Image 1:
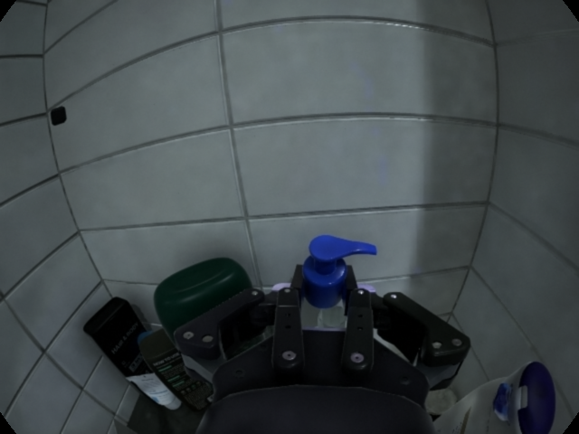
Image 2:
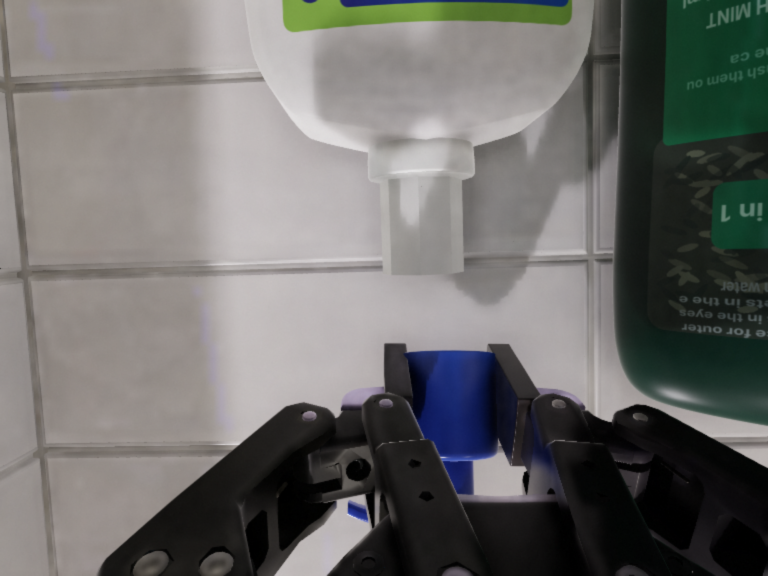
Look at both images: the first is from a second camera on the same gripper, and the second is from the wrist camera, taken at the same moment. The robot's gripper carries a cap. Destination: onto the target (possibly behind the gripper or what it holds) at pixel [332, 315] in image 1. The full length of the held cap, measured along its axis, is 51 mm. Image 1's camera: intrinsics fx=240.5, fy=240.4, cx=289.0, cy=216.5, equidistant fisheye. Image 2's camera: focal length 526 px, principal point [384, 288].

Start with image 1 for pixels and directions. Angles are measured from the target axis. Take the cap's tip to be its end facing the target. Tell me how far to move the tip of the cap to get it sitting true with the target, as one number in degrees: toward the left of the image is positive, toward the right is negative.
-2°
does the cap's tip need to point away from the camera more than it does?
no
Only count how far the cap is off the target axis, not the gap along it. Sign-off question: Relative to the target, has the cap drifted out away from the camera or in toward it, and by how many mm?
Out away from the camera, 1.8 mm
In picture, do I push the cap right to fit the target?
Yes
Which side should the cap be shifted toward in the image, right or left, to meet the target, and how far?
Right, 7.4 mm
